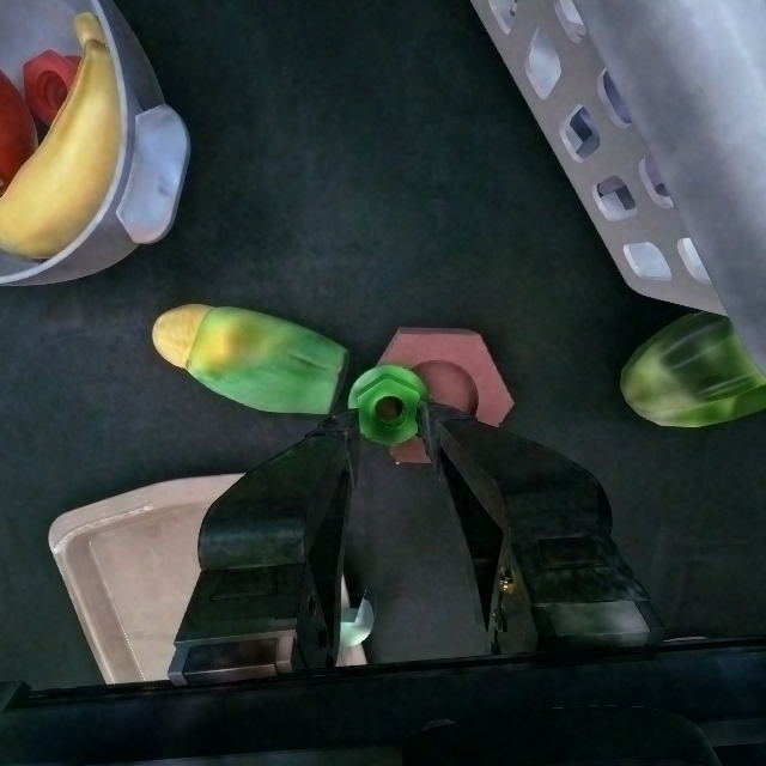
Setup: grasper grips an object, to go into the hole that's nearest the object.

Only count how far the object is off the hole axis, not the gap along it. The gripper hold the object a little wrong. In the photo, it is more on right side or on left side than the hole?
Left side

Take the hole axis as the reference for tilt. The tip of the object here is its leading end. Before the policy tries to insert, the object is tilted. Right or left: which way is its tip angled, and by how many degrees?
Left, 3 degrees

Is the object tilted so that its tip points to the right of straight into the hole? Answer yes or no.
no
